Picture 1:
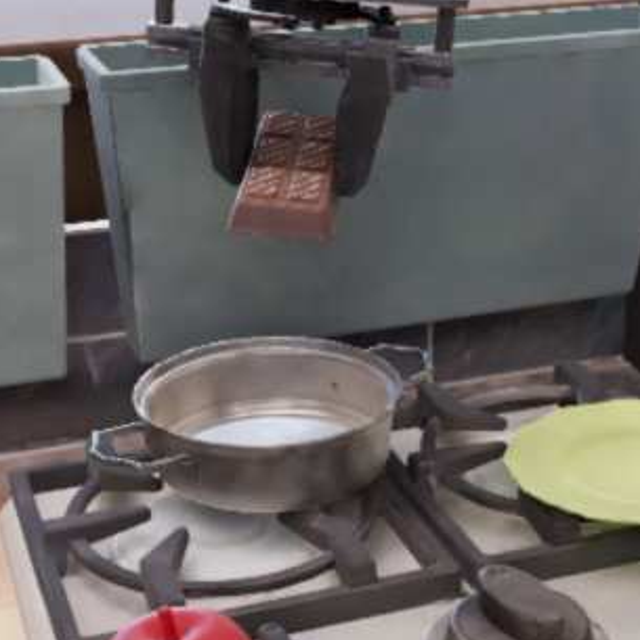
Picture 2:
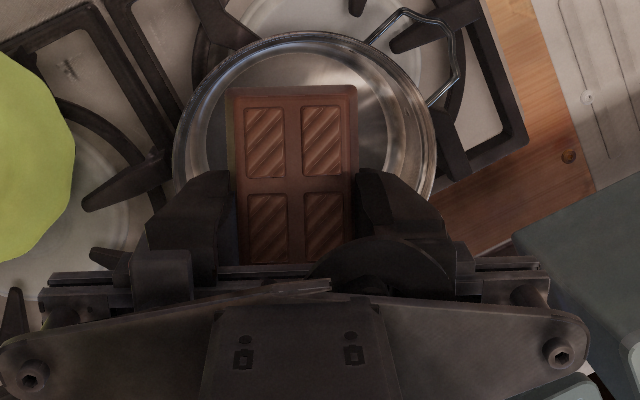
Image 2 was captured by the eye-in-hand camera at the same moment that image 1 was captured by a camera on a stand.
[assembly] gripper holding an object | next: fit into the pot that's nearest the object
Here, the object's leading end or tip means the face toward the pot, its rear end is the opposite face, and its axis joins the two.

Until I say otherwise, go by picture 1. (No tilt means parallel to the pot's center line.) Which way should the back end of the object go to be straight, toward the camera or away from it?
Away from the camera, by 13.2°.
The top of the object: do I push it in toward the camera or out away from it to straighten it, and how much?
Out away from the camera, 13.2 degrees
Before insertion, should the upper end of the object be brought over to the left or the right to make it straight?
left
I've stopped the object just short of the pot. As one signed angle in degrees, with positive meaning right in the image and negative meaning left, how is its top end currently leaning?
3.5°
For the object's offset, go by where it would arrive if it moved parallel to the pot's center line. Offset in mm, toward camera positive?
11.9 mm
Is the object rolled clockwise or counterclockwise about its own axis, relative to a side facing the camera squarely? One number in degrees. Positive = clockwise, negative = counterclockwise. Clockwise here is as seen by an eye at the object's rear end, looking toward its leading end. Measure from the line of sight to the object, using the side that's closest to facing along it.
6.2
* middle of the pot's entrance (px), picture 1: (268, 387)
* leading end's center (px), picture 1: (292, 186)
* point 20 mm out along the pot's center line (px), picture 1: (265, 337)
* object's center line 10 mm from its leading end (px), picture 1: (293, 159)
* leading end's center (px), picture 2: (295, 219)
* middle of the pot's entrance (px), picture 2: (308, 166)
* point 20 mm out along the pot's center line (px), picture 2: (315, 183)
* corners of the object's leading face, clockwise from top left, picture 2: (224, 87), (357, 84), (362, 345), (236, 350)
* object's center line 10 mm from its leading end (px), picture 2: (295, 226)
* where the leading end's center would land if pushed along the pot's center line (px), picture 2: (272, 141)
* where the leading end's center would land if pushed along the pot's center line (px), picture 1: (299, 400)
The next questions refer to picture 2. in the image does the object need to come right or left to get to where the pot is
right
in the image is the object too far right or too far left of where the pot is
too far left
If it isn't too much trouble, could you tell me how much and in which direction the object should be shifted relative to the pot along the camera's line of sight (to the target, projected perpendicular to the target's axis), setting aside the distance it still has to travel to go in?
13.6 mm away from the camera
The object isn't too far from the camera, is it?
No, it isn't.
